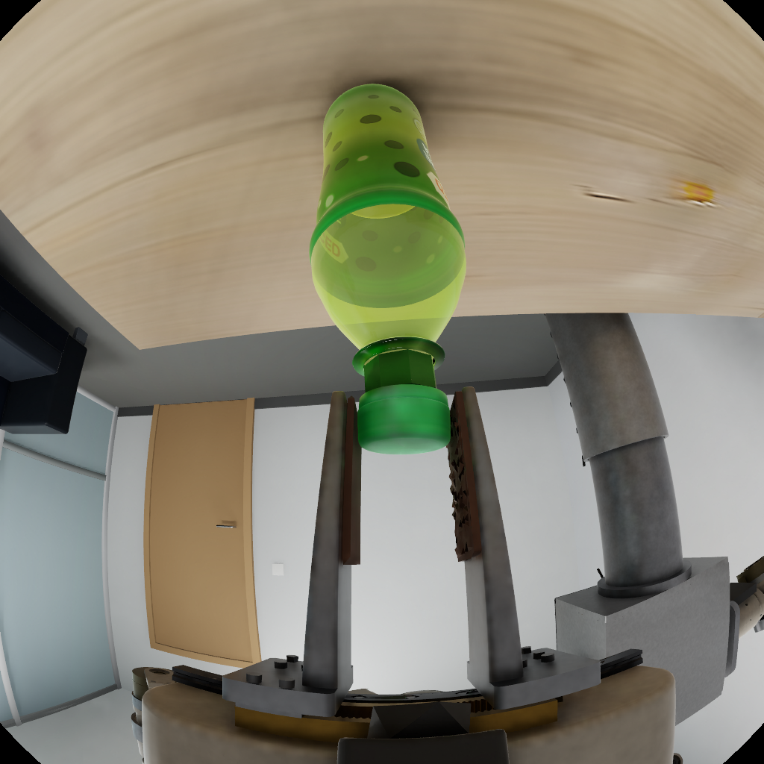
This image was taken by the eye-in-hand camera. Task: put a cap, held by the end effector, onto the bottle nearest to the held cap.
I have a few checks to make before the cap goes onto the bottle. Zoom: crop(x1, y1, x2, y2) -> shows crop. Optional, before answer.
crop(330, 370, 460, 500)
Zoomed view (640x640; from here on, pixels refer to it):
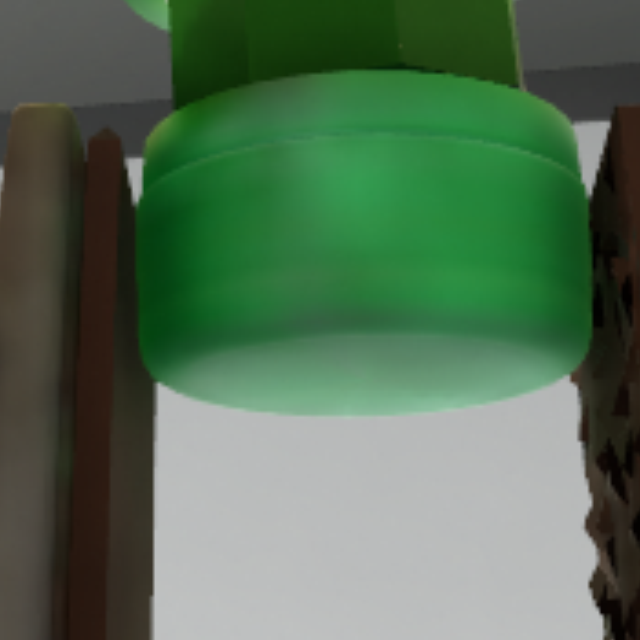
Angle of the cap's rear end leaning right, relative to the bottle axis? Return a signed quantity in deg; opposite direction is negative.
-4
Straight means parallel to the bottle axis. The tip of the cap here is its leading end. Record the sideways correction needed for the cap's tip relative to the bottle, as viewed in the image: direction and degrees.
Left, 4°
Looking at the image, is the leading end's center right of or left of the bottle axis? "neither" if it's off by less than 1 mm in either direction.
neither
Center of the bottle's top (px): (357, 136)
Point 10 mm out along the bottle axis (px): (371, 279)
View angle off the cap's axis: 70°
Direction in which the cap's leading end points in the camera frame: [-0.01, -0.92, 0.39]
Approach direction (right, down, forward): [-0.07, -0.92, 0.39]
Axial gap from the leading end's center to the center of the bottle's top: 1.4 mm
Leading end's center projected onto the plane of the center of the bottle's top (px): (358, 134)
